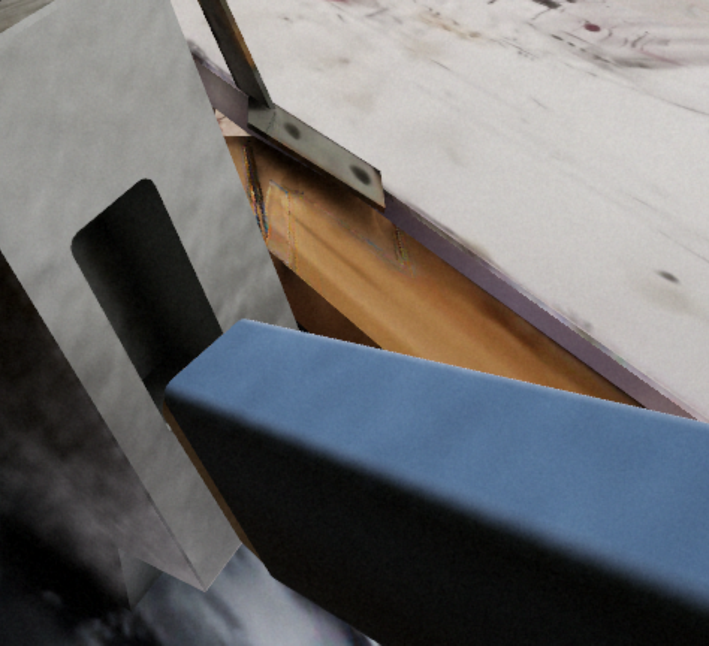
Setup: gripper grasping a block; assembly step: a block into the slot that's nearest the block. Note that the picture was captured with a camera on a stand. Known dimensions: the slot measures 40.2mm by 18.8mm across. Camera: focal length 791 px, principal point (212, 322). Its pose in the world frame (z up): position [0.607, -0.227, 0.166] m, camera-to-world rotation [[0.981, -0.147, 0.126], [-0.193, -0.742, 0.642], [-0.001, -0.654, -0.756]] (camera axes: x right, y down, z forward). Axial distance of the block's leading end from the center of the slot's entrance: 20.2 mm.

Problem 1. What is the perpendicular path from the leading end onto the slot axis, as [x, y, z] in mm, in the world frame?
[4.7, 11.6, 11.6]
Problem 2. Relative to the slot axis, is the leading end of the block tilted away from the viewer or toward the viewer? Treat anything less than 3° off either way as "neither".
Away
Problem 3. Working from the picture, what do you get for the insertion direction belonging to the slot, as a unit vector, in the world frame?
[-0.60, 0.67, -0.43]
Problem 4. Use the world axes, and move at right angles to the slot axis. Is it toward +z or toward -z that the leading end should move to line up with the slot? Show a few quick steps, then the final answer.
Move toward the bottom of the picture ≈ -16.9 mm, along [-0.39, -0.72, -0.58]
Move away from the viewer ≈ -2.6 mm, along [0.70, 0.19, -0.69]
z: -16.9 × -0.58 + -2.6 × -0.69 = 11.6 mm
Final answer: +z
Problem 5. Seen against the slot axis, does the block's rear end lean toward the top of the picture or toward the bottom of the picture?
Down
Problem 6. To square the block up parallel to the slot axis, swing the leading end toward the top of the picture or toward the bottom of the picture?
Down
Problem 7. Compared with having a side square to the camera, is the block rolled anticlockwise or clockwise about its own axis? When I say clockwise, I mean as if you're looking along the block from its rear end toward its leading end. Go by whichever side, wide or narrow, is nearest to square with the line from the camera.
Clockwise
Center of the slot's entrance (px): (162, 311)
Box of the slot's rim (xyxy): [65, 172, 238, 439]
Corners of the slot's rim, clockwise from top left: (65, 242), (149, 172), (238, 366), (174, 439)
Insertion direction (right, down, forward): [-0.72, -0.13, 0.68]
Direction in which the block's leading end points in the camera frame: [-0.58, -0.14, 0.80]
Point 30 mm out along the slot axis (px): (313, 338)
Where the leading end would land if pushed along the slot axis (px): (148, 416)
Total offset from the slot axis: 17.1 mm
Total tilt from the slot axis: 11°
